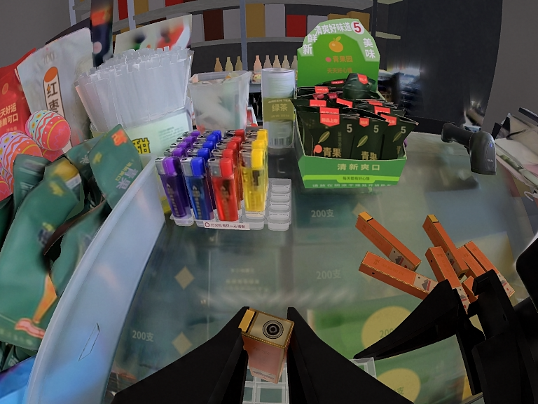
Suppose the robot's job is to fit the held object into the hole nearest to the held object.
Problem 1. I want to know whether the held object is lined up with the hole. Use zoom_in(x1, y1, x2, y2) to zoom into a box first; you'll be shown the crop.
zoom_in(220, 304, 320, 404)
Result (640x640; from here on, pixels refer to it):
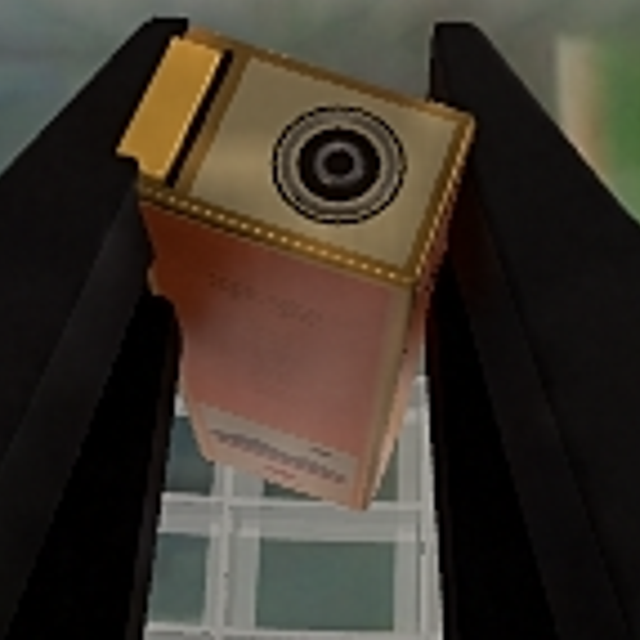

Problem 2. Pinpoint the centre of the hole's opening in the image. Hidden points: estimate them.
(329, 441)

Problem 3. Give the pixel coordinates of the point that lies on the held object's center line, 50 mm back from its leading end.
(299, 305)

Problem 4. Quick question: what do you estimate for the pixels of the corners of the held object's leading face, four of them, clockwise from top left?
(240, 361), (405, 415), (367, 514), (198, 456)

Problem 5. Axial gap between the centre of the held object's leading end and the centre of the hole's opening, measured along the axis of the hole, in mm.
Can't tell exactly from nearly end-on: roughly 0 to 11 mm. A side view would settle it.

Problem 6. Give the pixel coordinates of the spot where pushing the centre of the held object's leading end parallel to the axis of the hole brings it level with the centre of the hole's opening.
(302, 439)

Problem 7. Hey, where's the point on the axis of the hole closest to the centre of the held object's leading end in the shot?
(329, 440)

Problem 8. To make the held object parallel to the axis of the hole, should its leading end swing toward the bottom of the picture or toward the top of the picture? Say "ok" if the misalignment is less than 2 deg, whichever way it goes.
ok

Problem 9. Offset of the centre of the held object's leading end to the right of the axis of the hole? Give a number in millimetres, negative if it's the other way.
-2.6

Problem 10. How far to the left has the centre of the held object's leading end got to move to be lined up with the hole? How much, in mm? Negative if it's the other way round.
-2.6

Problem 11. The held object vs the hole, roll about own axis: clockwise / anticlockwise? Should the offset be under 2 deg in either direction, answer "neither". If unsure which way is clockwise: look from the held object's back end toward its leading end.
Clockwise

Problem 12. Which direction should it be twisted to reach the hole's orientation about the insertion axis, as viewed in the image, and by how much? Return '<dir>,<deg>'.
counterclockwise,19

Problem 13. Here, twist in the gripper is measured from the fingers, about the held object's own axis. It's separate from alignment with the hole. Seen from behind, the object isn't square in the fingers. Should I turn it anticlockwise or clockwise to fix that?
anticlockwise
